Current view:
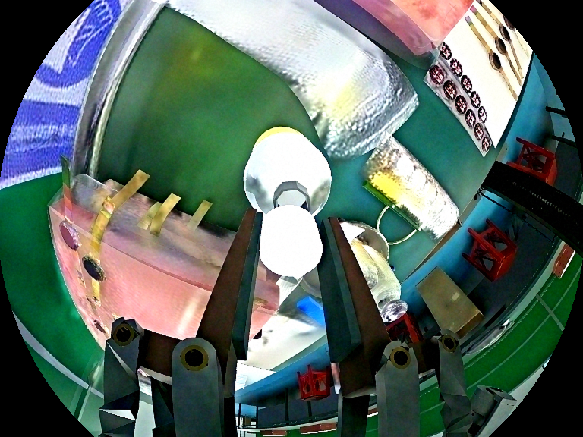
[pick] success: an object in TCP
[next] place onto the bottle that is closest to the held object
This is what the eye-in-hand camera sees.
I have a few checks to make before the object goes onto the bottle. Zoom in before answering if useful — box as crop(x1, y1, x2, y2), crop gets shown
crop(230, 160, 350, 280)
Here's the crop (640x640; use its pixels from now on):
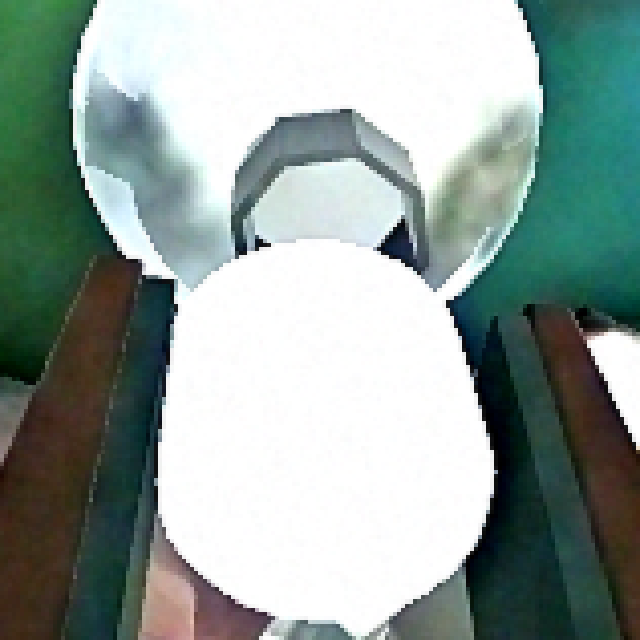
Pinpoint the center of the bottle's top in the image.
[330, 242]
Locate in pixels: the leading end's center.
[313, 372]
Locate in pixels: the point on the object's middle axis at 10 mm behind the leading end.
[315, 439]
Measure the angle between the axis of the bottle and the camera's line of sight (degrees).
23
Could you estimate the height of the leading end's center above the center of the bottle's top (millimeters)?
24.8
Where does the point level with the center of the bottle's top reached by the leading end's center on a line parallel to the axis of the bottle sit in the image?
[306, 262]
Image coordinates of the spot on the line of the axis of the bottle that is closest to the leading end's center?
[341, 348]
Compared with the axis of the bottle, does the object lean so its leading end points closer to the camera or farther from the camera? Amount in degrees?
5 degrees closer
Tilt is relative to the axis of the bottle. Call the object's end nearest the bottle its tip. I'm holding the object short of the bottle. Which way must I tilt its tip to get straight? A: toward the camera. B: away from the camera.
B
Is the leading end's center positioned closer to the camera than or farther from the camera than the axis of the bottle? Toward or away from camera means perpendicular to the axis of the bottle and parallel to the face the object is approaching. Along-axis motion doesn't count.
Farther
